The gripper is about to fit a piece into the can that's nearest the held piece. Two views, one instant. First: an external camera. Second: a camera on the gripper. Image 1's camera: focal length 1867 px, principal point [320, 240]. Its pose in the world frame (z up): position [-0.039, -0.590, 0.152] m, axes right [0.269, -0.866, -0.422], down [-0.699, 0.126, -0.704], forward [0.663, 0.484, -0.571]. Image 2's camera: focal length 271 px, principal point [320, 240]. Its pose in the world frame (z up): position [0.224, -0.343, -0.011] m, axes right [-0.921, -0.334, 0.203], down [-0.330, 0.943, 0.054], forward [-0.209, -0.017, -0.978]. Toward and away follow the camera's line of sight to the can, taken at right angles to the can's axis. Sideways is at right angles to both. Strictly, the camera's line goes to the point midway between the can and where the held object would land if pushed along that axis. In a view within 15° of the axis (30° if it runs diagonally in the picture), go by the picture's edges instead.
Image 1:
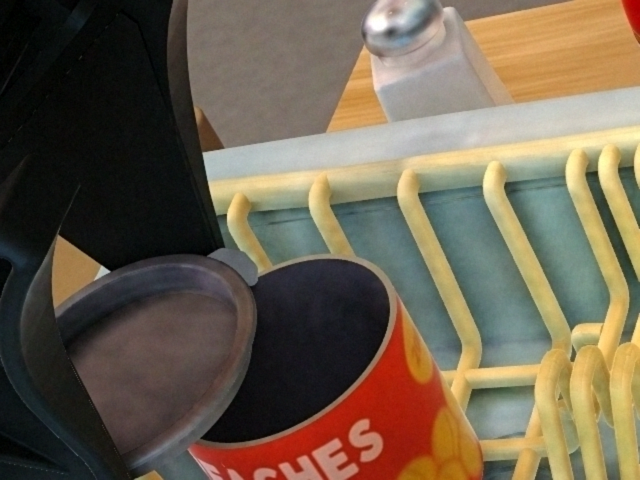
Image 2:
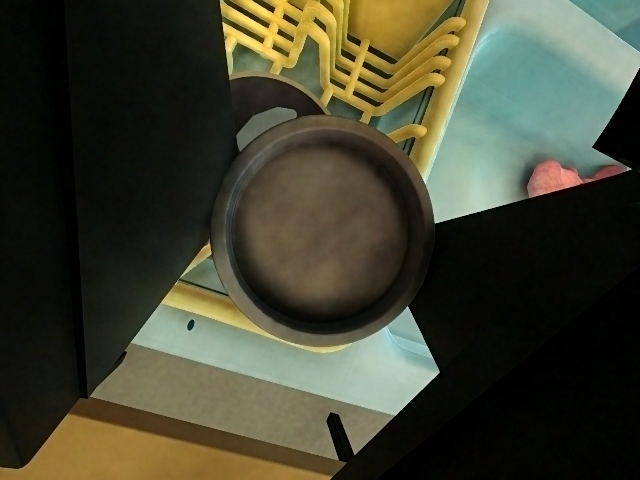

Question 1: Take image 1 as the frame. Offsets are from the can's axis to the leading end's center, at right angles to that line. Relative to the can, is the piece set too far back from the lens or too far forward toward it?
Too far forward toward the lens, 7.7 mm.
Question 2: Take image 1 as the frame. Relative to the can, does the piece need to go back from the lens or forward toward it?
Back from the lens, 7.7 mm.
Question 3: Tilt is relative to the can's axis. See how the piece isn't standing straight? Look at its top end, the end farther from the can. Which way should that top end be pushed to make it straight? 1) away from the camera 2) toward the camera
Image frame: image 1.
1
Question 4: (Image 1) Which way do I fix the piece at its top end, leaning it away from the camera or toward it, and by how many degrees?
Away from the camera, 2°
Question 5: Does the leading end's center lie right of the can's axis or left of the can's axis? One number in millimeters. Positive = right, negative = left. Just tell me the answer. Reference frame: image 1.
-31.4
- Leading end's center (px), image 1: [137, 385]
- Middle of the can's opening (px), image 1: [277, 348]
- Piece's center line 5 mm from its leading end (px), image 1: [126, 371]
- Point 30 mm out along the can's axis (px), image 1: [219, 259]
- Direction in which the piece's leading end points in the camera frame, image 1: [0.42, 0.69, 0.60]
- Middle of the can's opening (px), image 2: [263, 160]
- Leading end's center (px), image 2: [326, 232]
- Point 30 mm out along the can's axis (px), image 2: [263, 132]
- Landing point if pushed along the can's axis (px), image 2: [314, 231]
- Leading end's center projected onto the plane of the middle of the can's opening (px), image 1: [177, 441]
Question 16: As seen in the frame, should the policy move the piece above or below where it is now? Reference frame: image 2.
Above
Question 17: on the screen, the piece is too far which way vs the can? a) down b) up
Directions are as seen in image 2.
a
